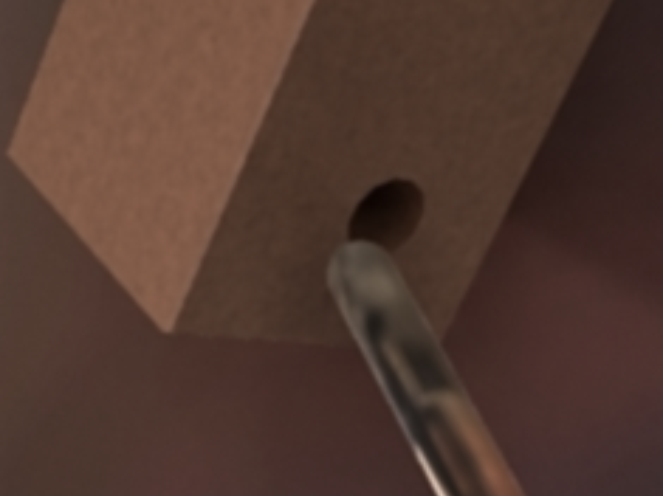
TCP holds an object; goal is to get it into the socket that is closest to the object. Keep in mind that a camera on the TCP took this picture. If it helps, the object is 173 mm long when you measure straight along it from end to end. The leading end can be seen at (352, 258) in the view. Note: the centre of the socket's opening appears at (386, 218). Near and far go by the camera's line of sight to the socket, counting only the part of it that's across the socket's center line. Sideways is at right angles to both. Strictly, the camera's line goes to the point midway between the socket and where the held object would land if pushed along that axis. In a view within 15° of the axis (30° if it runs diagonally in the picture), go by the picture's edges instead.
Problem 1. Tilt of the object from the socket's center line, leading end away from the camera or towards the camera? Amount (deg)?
Away, 7 deg
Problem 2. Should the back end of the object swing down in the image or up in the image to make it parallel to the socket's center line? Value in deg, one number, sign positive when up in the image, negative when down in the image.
11
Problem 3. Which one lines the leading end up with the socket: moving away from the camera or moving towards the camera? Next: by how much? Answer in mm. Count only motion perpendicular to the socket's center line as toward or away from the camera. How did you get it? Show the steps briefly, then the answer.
Leading end at (352, 258), socket at (386, 218)
Gap along the axis ≈ 9.3 mm
Pushed straight in, it lands at (309, 216)
Its miss has a component of 57.2 px towards the camera
Scale that way ≈ 5.81 px/mm
Offset = 57.2 / 5.81 = 9.8 mm
Final answer: Away, 9.8 mm
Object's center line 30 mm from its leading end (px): (447, 432)
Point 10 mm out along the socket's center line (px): (432, 263)
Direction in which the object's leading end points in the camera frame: [-0.37, -0.69, 0.62]
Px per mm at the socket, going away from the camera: 5.6
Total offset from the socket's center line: 11.6 mm
